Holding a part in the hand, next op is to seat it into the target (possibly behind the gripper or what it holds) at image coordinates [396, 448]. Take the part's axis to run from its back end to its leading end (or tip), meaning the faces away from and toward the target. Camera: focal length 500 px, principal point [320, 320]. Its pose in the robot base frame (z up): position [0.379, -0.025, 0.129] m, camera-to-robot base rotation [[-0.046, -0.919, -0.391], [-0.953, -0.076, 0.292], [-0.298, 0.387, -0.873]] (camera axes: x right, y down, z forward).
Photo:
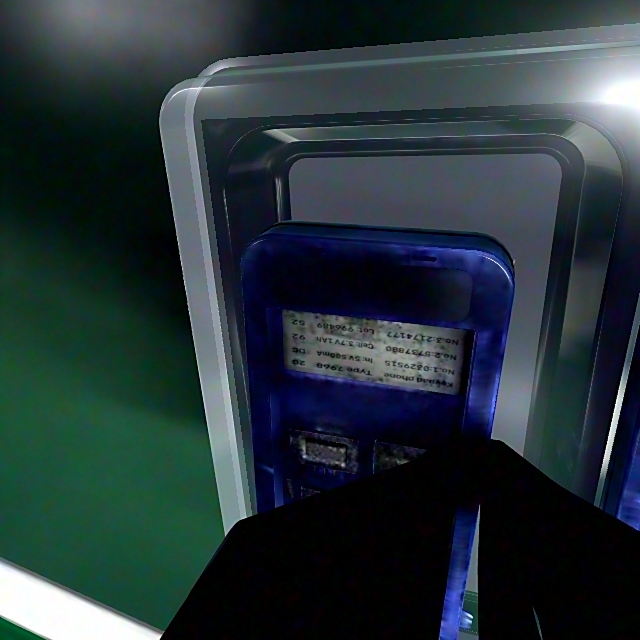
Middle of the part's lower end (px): [374, 468]
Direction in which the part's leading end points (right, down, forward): [0.28, -0.38, 0.88]
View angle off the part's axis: 41 deg
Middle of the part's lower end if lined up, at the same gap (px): [394, 456]
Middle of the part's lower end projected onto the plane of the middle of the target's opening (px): [377, 460]
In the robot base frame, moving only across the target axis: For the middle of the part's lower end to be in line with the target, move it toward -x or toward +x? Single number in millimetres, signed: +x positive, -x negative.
5.1
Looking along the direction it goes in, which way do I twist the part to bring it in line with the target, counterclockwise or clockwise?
Twist it 3° counterclockwise.
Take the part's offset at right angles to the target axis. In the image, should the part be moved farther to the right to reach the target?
Yes
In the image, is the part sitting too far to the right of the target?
No
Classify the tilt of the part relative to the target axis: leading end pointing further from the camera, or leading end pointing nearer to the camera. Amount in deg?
1 deg further
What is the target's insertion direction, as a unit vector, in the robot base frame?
[0.00, 0.00, -1.00]
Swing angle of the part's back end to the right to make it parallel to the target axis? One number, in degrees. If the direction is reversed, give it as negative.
-1
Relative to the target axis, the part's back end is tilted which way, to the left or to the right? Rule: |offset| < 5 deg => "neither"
neither
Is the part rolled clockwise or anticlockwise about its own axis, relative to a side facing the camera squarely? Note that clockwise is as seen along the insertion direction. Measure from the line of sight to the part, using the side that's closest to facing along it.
Anticlockwise
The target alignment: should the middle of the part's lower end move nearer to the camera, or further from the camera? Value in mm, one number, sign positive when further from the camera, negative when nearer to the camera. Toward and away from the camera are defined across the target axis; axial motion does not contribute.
-6.1
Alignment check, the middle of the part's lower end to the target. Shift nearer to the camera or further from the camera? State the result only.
Nearer
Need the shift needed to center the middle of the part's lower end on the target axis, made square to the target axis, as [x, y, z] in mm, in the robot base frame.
[5.1, -5.2, 0.0]
